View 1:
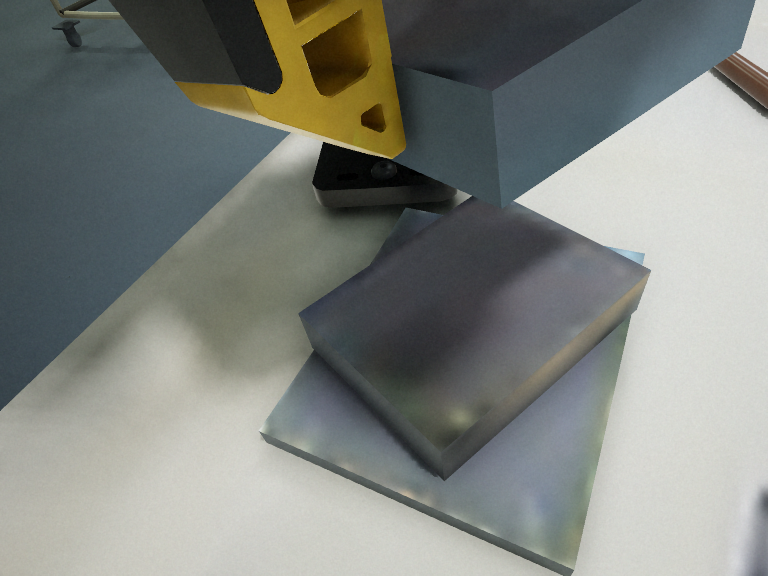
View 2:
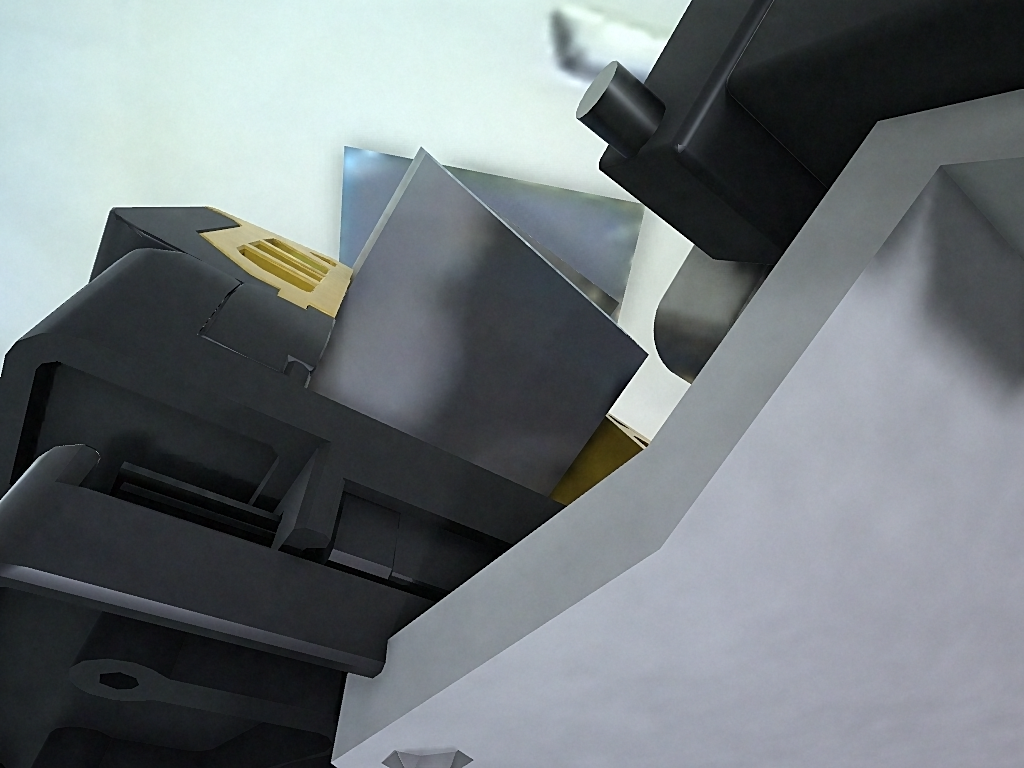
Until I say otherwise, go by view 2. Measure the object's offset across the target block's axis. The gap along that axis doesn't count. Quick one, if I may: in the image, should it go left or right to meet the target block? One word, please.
right
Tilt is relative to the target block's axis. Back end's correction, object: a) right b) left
b
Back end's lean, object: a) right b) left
a
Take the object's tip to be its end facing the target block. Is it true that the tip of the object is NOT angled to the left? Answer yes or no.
no
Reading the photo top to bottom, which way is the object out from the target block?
Toward the top
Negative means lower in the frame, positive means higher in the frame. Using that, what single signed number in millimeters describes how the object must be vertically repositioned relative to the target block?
-4.3 mm
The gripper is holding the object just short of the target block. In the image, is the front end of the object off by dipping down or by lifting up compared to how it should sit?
up
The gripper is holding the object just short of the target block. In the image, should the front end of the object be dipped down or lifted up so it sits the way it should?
down
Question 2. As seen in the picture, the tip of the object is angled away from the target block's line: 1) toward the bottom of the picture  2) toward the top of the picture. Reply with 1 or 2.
2
